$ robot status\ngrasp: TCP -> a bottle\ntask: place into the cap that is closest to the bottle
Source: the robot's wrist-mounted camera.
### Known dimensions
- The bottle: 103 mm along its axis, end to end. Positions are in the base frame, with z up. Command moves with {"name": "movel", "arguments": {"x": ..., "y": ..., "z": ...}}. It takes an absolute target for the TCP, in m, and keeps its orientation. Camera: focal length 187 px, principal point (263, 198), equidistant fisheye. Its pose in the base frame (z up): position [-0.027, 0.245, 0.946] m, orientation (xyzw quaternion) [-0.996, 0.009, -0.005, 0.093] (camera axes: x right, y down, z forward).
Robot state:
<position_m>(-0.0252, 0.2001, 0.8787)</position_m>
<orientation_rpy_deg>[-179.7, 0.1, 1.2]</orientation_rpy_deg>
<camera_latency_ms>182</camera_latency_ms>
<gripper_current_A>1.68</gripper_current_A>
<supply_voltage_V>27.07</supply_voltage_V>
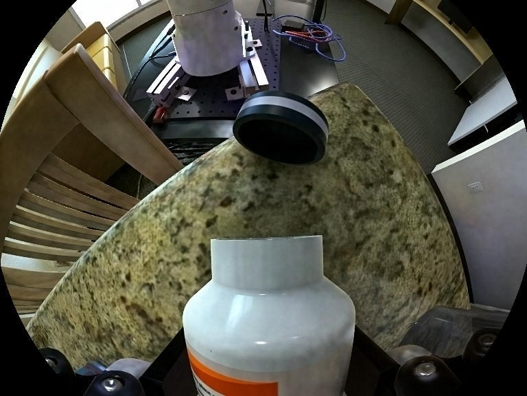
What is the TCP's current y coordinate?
0.2001
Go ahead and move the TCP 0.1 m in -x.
{"name": "movel", "arguments": {"x": -0.1252, "y": 0.2001, "z": 0.8787}}
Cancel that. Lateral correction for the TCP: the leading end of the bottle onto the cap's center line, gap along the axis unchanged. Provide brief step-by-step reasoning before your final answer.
Now at (-0.0252, 0.2001, 0.8787)
Move by (-0.0056, 0.0018, -0.0162)
x: -0.0252 - 0.0056 = -0.0308
y: 0.2001 + 0.0018 = 0.2019
z: 0.8787 - 0.0162 = 0.8625
Final answer: {"name": "movel", "arguments": {"x": -0.0308, "y": 0.2019, "z": 0.8625}}
